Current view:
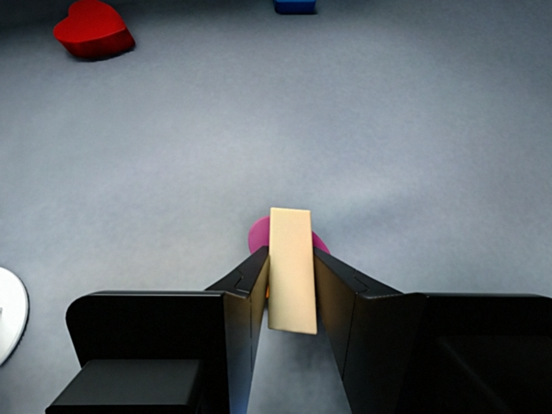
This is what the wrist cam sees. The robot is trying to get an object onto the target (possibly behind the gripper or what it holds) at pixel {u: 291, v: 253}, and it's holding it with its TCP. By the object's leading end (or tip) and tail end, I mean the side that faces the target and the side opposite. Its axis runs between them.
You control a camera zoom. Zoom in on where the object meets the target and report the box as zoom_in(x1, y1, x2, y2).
zoom_in(210, 170, 400, 360)
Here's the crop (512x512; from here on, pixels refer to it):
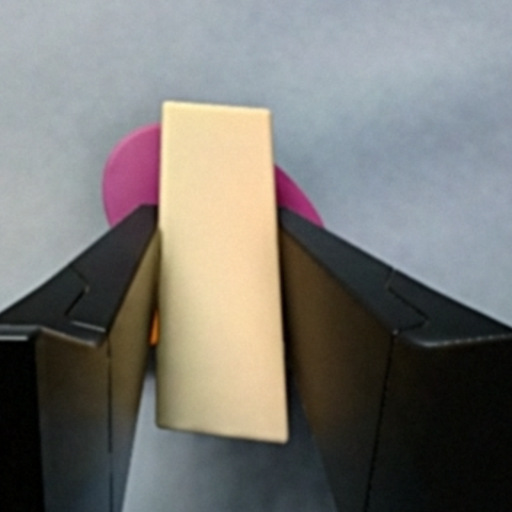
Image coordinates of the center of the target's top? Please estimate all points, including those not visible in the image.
(219, 225)
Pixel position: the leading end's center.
(209, 255)
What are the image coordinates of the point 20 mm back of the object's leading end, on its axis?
(219, 257)
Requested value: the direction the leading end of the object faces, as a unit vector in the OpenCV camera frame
[-0.04, 0.27, 0.96]
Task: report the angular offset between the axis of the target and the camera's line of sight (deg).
8°
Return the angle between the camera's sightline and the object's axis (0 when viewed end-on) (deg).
6°
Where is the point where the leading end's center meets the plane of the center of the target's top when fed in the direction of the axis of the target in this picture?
(208, 255)
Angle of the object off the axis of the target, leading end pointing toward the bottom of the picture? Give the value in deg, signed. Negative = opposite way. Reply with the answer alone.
1
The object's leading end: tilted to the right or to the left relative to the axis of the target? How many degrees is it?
Right, 1°
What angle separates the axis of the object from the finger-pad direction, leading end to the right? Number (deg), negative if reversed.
-1
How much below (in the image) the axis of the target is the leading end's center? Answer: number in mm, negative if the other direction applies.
6.7
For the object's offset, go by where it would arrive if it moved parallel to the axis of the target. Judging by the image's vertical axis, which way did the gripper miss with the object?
Down
